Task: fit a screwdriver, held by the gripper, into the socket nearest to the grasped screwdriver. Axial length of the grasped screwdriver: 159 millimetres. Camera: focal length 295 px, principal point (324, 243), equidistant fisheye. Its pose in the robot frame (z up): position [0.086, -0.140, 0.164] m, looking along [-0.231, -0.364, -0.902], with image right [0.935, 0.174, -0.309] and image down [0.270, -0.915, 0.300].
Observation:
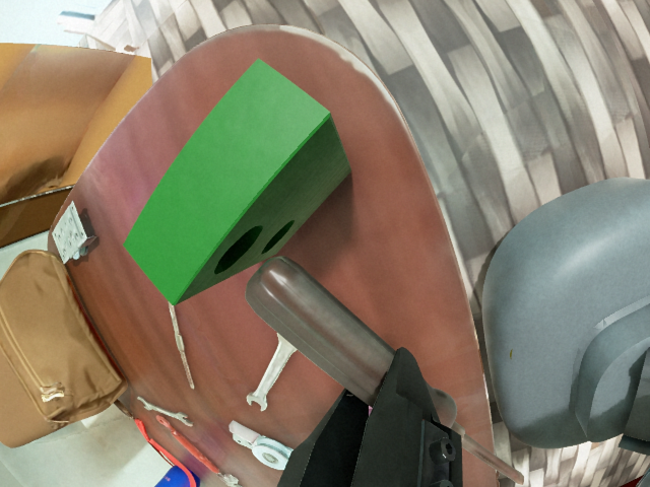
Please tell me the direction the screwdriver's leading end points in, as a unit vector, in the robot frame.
[-0.88, 0.48, 0.00]
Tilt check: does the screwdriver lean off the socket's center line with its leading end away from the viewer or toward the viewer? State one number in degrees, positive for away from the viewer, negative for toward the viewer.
+1
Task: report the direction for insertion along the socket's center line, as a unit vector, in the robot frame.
[-0.87, 0.49, 0.00]
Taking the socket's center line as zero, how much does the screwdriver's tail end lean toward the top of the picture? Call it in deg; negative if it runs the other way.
+1
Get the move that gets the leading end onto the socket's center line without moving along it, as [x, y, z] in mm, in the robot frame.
[0.0, 0.0, -0.6]
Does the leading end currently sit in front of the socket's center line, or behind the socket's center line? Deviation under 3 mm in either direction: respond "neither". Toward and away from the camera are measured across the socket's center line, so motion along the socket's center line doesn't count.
neither
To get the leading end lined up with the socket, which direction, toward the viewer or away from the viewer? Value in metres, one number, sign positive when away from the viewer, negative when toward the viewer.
+0.0005
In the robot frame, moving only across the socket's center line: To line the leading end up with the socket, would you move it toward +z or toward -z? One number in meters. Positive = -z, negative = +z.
+0.0006
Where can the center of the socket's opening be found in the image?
(238, 249)
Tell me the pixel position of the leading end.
(258, 271)
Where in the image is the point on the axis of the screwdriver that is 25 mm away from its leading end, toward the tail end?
(318, 324)
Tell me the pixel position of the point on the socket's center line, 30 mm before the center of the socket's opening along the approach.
(307, 315)
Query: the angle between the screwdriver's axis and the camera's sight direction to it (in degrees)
83
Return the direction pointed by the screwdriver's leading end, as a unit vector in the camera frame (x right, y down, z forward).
[-0.74, -0.67, 0.03]
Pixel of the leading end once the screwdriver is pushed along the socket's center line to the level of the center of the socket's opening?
(237, 250)
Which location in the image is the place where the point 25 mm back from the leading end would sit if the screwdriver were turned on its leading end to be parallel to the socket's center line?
(317, 325)
